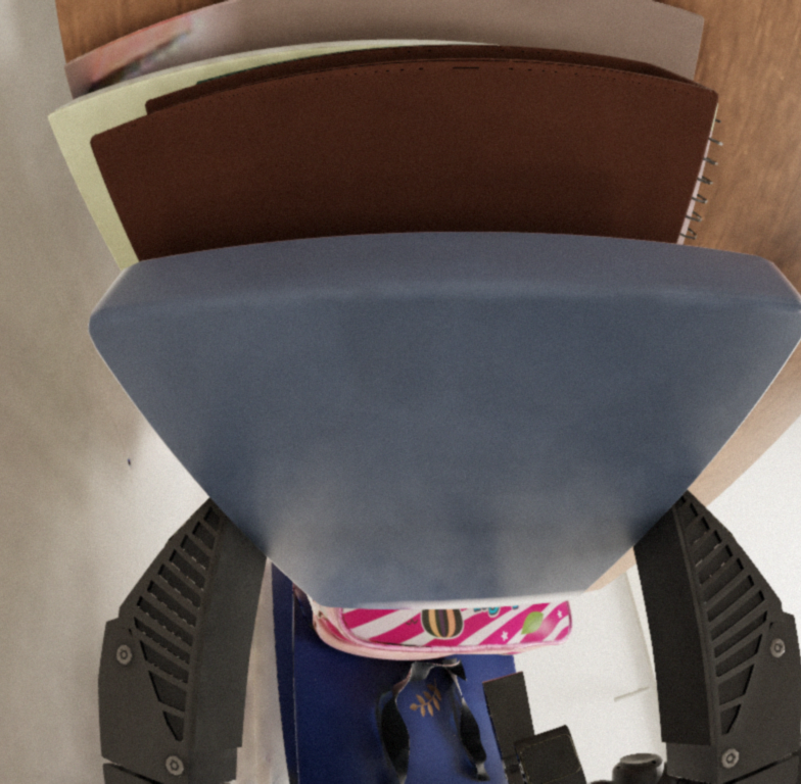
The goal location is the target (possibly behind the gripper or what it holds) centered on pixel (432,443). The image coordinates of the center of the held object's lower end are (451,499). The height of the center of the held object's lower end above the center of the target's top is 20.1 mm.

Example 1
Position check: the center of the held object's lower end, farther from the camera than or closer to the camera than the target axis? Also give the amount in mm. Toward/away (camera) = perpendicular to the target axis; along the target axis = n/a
Closer, 3.5 mm

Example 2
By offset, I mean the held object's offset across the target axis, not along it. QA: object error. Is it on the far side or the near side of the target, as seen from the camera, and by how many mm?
Near side, 3.5 mm

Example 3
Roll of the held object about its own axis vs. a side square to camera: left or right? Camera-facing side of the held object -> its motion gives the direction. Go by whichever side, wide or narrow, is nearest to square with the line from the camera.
Right

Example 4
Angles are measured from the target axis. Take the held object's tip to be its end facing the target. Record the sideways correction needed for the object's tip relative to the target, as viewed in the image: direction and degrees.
Left, 6°

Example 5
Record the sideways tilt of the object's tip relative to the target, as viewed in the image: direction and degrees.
Right, 6°

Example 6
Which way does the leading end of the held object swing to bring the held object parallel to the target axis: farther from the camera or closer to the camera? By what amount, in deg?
Closer, 1 degree

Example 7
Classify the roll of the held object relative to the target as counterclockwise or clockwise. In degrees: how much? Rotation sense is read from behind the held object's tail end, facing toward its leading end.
Clockwise, 1 degree
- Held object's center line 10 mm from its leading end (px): (452,535)
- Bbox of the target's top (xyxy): [83, 91, 724, 561]
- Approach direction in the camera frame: [-0.13, -0.77, 0.63]
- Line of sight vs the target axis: 58 degrees
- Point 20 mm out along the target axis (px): (440,506)
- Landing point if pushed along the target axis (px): (441,435)
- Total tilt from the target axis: 6 degrees
